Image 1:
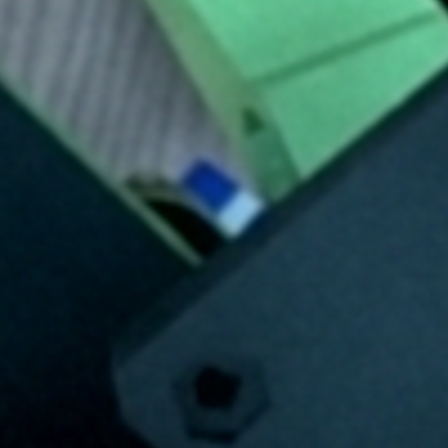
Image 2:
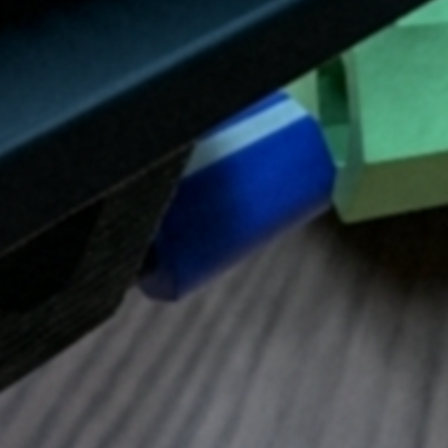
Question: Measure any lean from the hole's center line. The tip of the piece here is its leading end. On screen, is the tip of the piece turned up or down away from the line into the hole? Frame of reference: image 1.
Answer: up
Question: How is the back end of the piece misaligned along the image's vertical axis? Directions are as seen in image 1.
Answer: Tilted down
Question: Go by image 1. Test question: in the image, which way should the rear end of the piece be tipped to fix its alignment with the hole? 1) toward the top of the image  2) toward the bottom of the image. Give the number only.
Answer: 1
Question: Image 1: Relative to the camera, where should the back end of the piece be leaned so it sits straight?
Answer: Toward the camera
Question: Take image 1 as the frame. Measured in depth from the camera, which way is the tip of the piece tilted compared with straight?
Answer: Toward the camera
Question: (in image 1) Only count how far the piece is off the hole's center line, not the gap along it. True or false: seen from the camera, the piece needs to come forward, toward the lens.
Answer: True
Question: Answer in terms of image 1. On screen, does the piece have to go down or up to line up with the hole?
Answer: Up
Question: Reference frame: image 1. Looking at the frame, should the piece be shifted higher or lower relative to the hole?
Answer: Higher
